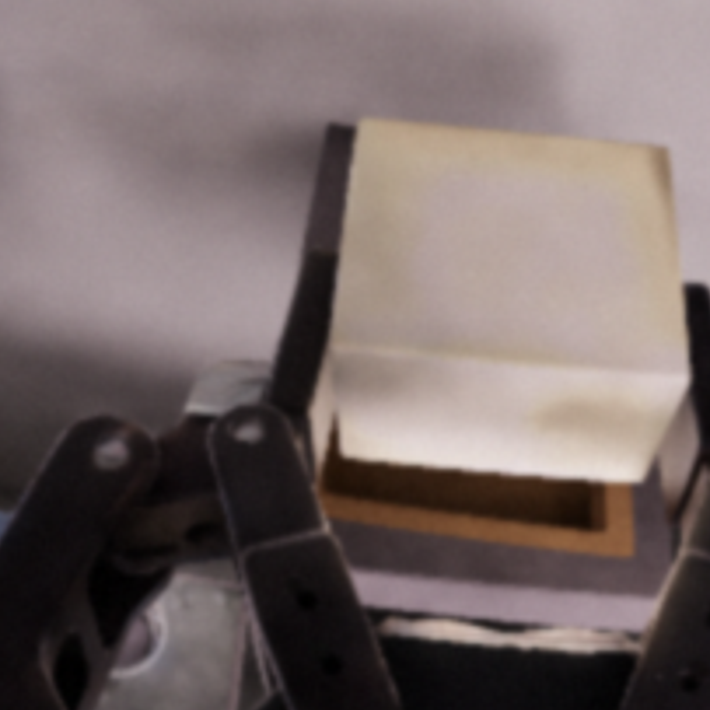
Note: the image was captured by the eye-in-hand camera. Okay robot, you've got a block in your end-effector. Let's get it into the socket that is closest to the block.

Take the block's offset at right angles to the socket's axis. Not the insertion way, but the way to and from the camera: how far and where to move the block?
2 mm farther from the camera
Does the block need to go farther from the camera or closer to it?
Farther from the camera, by 2 mm.
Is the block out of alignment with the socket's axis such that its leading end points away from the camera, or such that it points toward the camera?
away
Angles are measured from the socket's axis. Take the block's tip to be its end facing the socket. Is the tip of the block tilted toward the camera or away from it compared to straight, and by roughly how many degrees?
Away from the camera, 5°
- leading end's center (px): (495, 361)
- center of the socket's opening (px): (470, 407)
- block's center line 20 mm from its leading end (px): (505, 305)
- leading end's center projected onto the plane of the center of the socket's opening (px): (471, 418)
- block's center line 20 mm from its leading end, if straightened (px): (519, 302)
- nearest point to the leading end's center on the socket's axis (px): (494, 349)
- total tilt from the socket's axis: 7°
